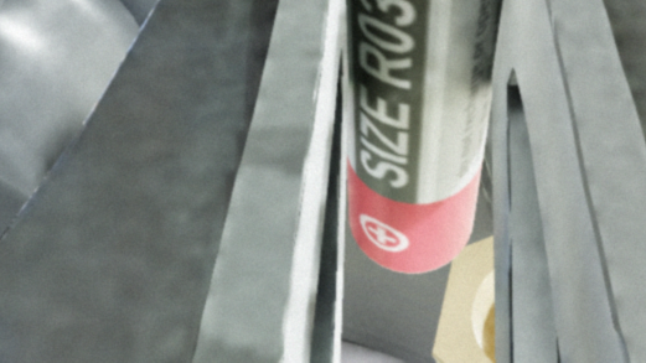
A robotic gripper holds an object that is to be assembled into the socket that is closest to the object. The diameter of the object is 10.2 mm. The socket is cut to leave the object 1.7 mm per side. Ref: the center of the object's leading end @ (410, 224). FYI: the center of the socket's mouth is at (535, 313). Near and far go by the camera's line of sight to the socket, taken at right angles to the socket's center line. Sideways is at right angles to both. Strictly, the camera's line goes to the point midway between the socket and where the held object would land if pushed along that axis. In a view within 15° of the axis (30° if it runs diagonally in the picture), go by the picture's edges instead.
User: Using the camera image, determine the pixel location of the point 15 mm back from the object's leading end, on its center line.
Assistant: (415, 133)
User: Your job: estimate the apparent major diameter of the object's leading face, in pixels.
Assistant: 119
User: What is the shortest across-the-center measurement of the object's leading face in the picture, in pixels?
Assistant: 108
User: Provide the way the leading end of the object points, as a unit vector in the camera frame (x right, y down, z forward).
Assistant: [0.02, 0.59, 0.81]
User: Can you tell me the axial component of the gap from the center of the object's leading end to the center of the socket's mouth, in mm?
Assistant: 33.4
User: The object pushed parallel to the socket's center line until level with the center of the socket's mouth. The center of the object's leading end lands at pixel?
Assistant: (487, 357)
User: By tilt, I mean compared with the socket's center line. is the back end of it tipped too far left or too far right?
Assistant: right
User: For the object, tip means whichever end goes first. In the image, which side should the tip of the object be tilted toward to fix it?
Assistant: Right
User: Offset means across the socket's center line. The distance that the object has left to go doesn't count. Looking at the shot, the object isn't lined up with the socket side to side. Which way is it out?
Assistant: Left
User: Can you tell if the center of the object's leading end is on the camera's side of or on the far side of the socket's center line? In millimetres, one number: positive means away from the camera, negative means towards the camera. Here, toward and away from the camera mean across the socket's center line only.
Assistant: -2.0
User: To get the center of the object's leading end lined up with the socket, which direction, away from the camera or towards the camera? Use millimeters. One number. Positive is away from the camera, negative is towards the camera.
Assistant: +2.0
